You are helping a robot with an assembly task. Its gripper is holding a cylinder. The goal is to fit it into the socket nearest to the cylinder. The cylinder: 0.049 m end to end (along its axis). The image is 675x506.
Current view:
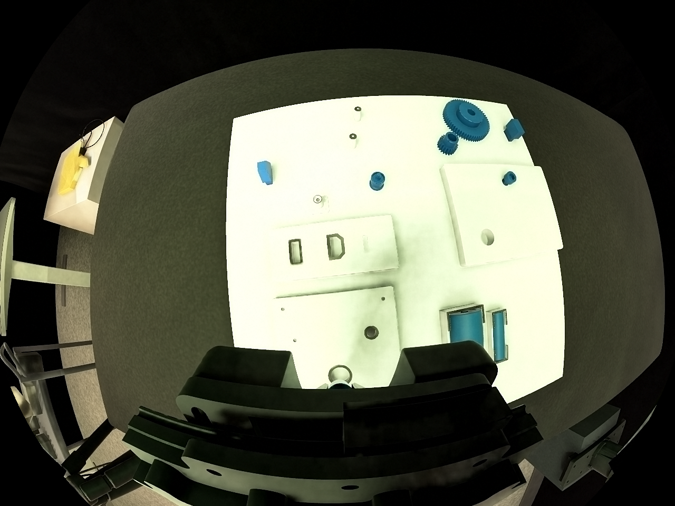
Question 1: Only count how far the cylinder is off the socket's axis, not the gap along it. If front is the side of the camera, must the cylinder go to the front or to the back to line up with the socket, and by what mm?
To the back, 1.8 mm.
